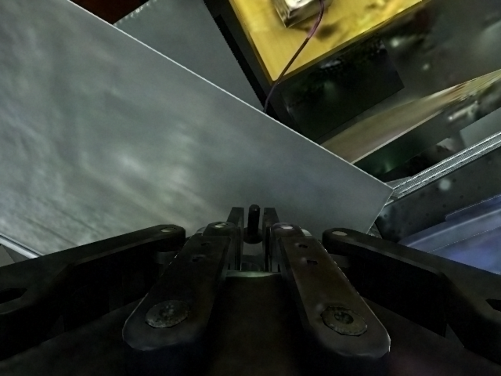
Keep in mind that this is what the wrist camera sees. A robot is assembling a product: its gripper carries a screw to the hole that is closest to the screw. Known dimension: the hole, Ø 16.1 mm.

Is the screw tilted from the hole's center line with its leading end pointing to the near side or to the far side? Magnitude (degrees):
Far side, 18°

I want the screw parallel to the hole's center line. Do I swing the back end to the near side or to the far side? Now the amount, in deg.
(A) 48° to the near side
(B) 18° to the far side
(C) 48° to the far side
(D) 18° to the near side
B

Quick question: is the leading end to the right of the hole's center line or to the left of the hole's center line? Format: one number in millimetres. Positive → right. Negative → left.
+2

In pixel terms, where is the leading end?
(251,240)

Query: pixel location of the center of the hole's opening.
(245,268)

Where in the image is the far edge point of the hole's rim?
(246,262)

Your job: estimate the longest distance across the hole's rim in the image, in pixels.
28 px

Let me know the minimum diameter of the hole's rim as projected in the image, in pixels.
13 px

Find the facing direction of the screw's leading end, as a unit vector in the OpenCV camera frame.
[-0.06, 0.91, 0.41]

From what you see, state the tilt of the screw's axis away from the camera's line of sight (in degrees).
53°

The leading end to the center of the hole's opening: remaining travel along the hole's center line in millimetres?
17 mm

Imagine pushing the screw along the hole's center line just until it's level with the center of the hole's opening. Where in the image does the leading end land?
(249,268)
